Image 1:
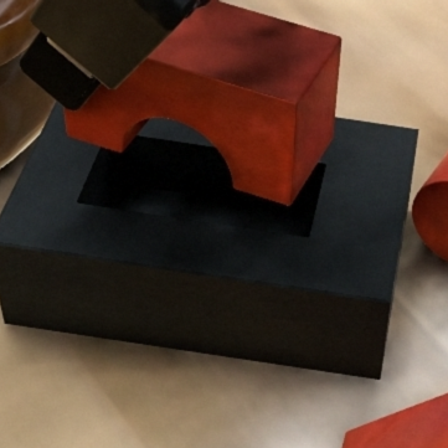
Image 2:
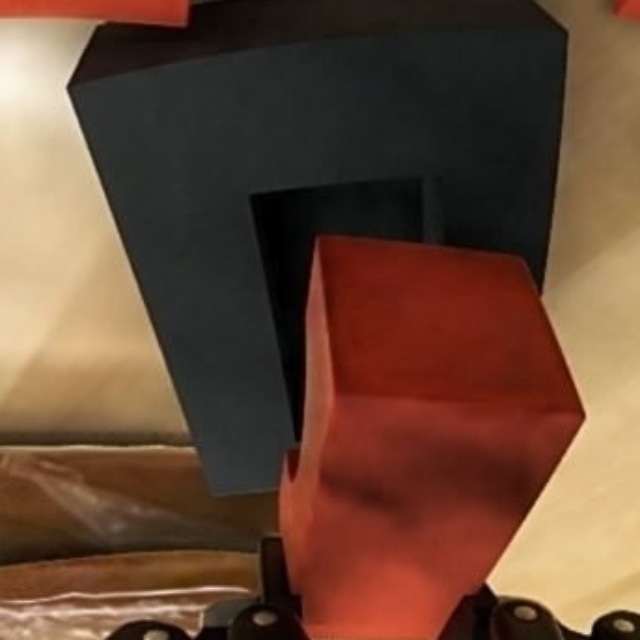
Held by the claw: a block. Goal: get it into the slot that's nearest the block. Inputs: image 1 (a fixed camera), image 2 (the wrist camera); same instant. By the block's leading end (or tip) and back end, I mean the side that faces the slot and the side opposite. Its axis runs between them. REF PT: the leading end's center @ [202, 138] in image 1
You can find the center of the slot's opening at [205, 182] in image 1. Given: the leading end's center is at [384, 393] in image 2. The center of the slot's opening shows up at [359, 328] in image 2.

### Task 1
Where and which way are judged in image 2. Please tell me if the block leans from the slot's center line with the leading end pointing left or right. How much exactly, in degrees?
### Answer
right, 0.5°
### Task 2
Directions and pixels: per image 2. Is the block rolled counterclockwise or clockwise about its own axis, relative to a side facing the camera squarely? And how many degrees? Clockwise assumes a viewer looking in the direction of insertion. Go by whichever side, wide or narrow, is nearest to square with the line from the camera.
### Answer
clockwise, 17.4°
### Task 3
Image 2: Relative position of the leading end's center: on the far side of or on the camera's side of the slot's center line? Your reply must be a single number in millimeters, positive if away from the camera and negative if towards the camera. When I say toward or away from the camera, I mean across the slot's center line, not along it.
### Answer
-0.1
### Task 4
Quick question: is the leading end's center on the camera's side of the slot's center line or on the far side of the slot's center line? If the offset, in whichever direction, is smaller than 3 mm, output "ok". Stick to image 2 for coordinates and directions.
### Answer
ok
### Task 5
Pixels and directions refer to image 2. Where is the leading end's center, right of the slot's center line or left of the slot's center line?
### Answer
right
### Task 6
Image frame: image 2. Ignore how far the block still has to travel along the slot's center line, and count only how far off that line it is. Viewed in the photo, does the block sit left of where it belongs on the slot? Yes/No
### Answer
No
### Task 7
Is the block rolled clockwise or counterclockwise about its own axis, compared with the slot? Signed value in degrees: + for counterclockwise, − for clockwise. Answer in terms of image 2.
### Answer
-12.3
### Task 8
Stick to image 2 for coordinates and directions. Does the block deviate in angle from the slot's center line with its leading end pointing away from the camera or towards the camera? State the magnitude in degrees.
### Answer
away, 0.8°
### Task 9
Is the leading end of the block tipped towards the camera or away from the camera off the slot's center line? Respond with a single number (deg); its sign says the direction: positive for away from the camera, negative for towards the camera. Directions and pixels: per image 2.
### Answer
+0.8
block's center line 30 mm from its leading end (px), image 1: [200, 56]
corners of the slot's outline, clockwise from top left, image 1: [107, 131], [326, 163], [309, 237], [76, 202]
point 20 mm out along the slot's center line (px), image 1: [203, 133]
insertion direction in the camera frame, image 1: [-0.09, 0.63, 0.77]
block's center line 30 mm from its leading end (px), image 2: [401, 515]
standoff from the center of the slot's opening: 20.6 mm
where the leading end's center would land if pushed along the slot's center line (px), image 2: [371, 325]
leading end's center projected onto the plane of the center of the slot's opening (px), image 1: [204, 188]
